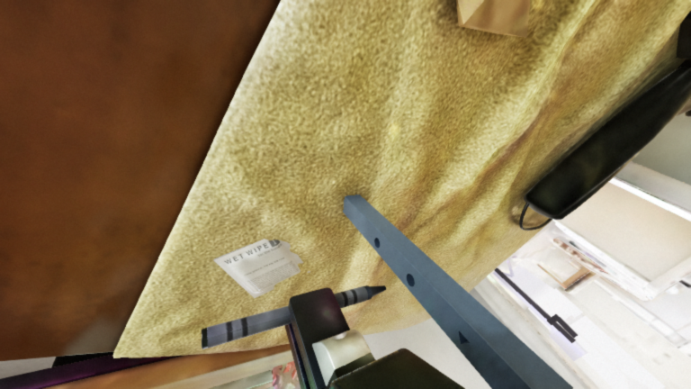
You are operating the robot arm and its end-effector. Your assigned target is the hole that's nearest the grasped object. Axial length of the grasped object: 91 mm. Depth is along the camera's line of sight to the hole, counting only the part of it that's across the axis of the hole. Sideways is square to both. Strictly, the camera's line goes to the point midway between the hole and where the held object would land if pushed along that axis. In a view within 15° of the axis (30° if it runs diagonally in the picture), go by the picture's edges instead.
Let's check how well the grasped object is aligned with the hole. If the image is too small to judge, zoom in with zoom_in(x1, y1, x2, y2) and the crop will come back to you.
zoom_in(350, 240, 450, 340)
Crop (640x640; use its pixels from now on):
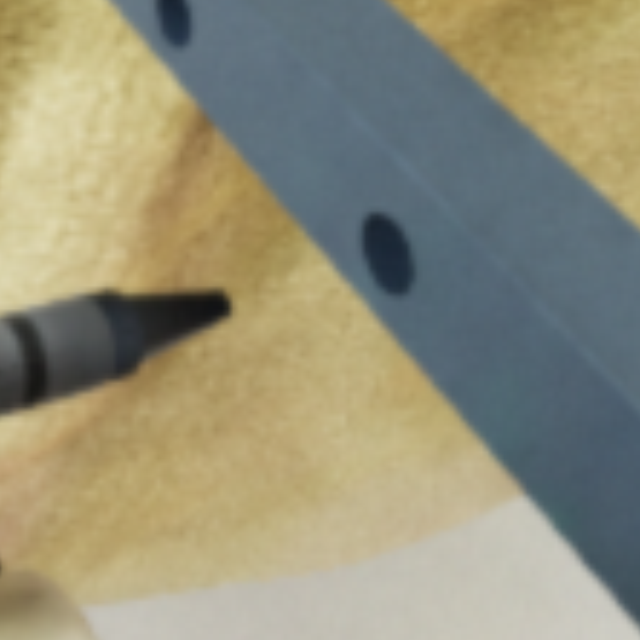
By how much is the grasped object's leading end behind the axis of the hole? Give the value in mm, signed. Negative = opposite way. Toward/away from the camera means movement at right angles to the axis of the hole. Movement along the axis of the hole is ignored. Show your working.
Leading end at [226, 302], hole at [387, 254]
Gap along the axis ≈ 18.1 mm
Pushed straight in, it lands at [387, 255]
Its miss has a component of 0.4 px toward the viewer
Scale that way ≈ 5.9 px/mm
Offset = 0.4 / 5.9 = 0.1 mm
Answer: -0.1
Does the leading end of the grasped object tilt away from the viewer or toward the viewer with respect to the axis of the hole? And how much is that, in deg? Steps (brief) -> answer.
Leading end at [226, 302]
20 mm back along its center line: [39, 355]
If it were straight, that would be at [26, 361]
The difference has a component of 11.8 px toward the viewer
At about 4.27 px/mm, that's 11.8 / 4.27 = 2.8 mm
Its back end leans asin(2.8 / 20) = 8° that way, so its leading end points away from the viewer
Answer: away, 8°
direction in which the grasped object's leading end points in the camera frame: [0.86, -0.03, 0.50]
